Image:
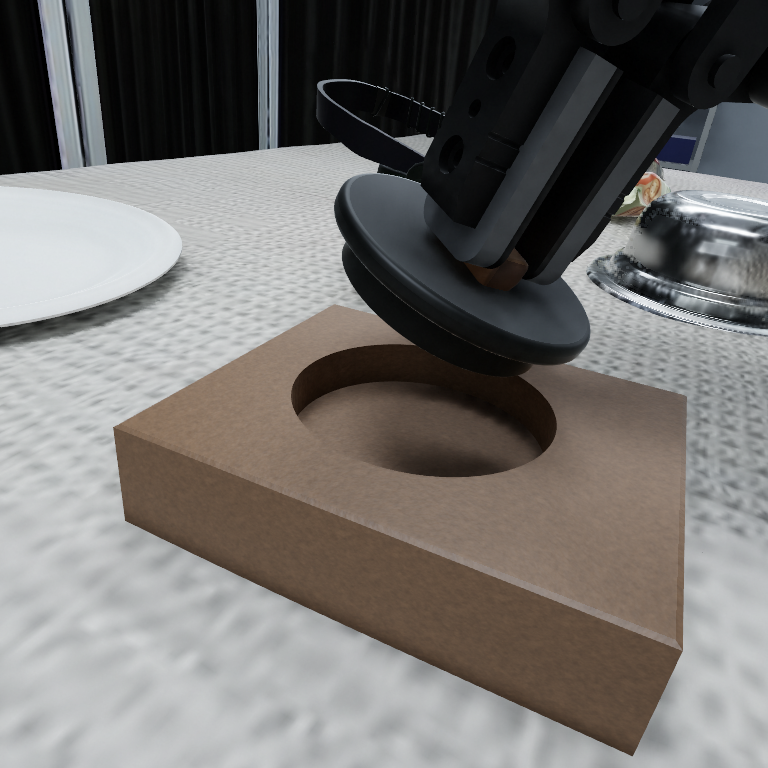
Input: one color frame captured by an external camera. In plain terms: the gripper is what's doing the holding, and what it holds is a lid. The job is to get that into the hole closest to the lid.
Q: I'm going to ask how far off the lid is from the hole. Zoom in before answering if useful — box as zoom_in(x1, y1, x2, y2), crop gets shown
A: zoom_in(220, 130, 680, 590)
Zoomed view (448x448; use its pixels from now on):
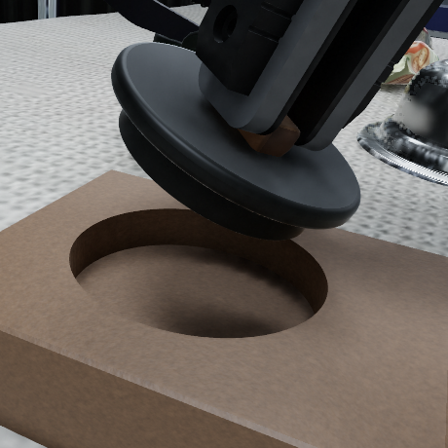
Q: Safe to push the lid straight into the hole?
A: Not yet. Tilt the lid's back end 23 deg left and 7 deg to the far side, pivoting on its leading end. Move the lid 0.8 mm left and 2.7 mm to the near side. Then guide it straight in.
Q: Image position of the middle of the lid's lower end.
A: (215, 165)
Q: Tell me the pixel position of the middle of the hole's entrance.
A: (198, 261)
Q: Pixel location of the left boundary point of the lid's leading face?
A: (120, 113)
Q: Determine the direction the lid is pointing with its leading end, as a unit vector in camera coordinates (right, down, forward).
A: [-0.46, 0.70, 0.54]
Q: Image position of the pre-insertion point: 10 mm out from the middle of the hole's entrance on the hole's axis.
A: (203, 223)
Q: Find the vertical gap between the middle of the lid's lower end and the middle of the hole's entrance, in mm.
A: 23.1
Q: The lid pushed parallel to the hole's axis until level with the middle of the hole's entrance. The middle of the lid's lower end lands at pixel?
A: (202, 256)
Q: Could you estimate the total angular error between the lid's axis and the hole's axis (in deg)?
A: 24
